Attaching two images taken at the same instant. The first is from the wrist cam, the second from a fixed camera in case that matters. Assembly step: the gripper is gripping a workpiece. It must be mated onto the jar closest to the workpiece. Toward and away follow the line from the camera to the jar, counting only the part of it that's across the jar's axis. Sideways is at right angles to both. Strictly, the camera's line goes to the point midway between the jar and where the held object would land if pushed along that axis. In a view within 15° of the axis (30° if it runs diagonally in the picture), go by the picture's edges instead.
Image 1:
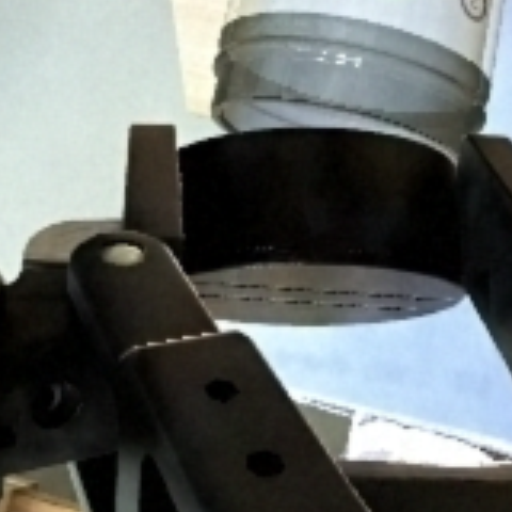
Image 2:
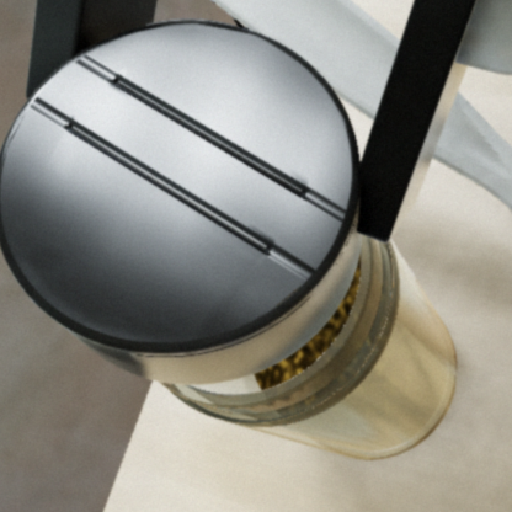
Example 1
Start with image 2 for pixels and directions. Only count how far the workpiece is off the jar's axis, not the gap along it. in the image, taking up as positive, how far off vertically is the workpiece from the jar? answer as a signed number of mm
+1.7 mm

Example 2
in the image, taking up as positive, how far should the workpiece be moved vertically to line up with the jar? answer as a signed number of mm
-1.7 mm

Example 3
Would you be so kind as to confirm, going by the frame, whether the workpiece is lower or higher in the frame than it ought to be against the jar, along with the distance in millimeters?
Higher, 1.7 mm

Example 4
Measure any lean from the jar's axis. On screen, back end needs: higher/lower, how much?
Lower, 10°

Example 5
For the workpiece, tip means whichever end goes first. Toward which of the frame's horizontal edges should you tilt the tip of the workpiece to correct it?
Toward the top edge

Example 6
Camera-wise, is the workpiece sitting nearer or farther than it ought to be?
farther

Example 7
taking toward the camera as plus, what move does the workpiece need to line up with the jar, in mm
+5.4 mm

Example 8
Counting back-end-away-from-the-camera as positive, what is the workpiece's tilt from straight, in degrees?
-10 degrees
